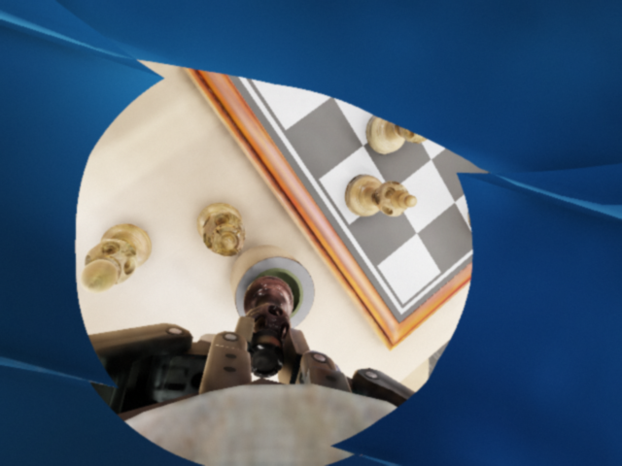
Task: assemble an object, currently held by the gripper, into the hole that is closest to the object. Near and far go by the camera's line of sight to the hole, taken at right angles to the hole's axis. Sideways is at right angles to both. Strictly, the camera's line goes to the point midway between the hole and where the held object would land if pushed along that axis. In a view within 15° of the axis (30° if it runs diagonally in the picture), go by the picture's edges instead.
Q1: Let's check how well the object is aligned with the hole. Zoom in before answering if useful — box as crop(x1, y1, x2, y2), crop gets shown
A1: crop(210, 220, 380, 390)
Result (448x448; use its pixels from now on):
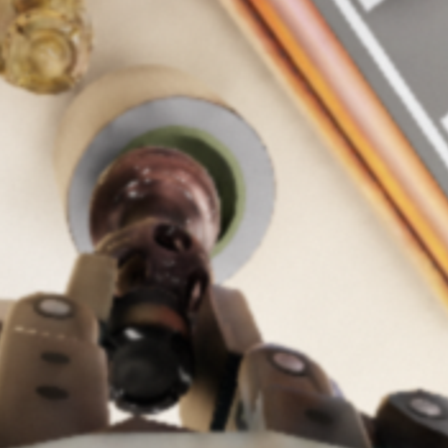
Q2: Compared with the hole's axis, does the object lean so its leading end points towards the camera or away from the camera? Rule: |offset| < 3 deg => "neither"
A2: Away
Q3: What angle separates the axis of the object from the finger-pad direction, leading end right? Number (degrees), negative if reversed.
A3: -1
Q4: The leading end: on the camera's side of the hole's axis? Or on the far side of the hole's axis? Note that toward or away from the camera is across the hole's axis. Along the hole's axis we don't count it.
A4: Camera's side
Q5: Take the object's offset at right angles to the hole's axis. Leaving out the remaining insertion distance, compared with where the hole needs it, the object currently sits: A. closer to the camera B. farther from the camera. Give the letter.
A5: A
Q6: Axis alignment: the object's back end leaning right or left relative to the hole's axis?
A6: Left
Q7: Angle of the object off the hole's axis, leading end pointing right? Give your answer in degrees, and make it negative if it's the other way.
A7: 9
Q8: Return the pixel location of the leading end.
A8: (155, 208)
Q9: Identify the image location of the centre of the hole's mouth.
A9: (174, 200)
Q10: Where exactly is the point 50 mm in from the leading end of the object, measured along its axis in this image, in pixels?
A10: (152, 294)
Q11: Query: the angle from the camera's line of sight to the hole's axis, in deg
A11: 22 deg
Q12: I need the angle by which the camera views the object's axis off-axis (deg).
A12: 18 deg
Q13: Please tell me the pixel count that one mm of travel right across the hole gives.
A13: 4.2
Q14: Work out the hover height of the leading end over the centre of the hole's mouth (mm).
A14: 6 mm
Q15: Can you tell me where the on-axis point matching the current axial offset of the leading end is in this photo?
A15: (179, 207)
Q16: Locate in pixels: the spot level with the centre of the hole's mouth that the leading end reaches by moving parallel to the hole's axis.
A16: (151, 201)
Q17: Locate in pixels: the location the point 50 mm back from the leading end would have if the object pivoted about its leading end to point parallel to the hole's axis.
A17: (202, 294)
